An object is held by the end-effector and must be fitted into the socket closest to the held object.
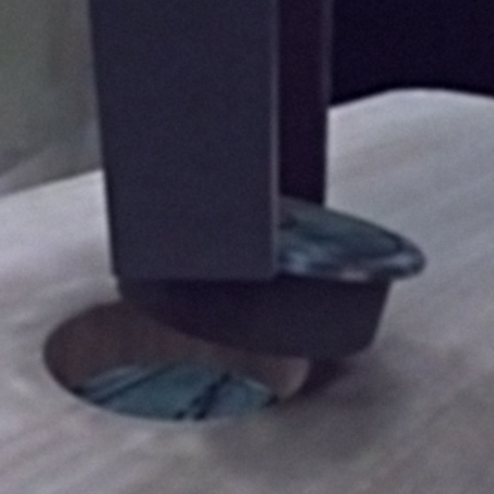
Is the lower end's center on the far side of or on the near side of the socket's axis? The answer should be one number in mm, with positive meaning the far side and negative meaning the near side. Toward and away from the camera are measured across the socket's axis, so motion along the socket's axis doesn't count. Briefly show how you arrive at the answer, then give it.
Lower end at (245, 306), socket at (176, 348)
Gap along the axis ≈ 9.3 mm
Pushed straight in, it lands at (240, 357)
Its miss has a component of 5.7 px to the near side
Scale that way ≈ 2.81 px/mm
Offset = 5.7 / 2.81 = 2.0 mm
Answer: -2.0

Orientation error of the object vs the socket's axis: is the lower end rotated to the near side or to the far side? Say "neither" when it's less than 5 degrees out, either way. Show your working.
If it were straight, the object would be seen about 65° from end-on
It's seen about 73° from end-on
Its tail end leans 73 - 65 = 8° to the far side, so its lower end points to the near side
Answer: near side

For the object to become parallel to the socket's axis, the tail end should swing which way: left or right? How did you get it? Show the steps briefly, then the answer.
Lower end at (245, 306)
10 mm back along its center line: (258, 246)
If it were straight, that would be at (249, 248)
The difference has a component of 9.1 px right
At about 6.43 px/mm, that's 9.1 / 6.43 = 1.4 mm
Its tail end leans asin(1.4 / 10) = 8° that way, so its lower end points left
Answer: left
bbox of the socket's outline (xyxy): [46, 294, 307, 418]
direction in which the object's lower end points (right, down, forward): [-0.18, 0.89, 0.41]
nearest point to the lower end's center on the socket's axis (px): (178, 297)
